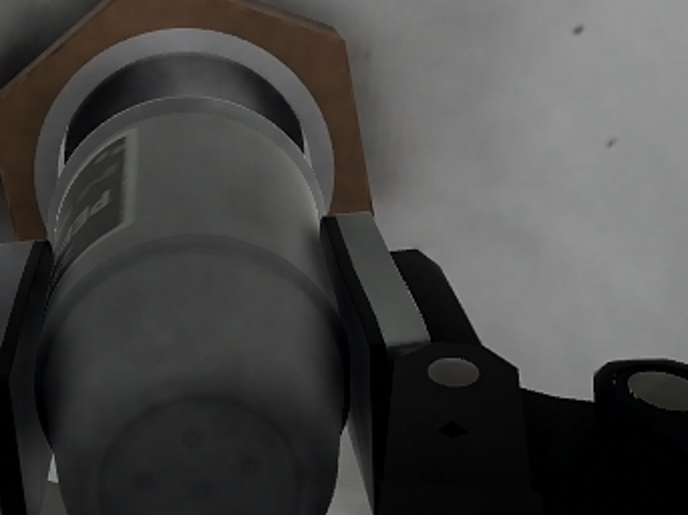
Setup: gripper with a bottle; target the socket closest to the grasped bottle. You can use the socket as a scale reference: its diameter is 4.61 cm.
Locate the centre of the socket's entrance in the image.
x=184, y=176
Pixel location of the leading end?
x=187, y=228
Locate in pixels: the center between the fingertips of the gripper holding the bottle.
x=188, y=275
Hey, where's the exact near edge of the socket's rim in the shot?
x=183, y=51
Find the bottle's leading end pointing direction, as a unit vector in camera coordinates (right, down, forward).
[-0.03, -0.21, 0.98]
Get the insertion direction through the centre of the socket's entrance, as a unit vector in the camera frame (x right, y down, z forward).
[-0.02, -0.20, 0.98]
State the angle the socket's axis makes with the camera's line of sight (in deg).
17 degrees
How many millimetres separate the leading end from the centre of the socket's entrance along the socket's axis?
20.7 mm
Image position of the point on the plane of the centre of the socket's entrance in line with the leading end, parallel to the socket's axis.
x=186, y=189
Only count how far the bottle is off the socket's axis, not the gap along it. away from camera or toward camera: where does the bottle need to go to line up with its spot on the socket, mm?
toward camera, 2.5 mm
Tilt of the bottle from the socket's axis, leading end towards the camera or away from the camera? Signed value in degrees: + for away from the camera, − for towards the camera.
0
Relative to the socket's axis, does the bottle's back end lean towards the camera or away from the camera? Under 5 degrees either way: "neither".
neither
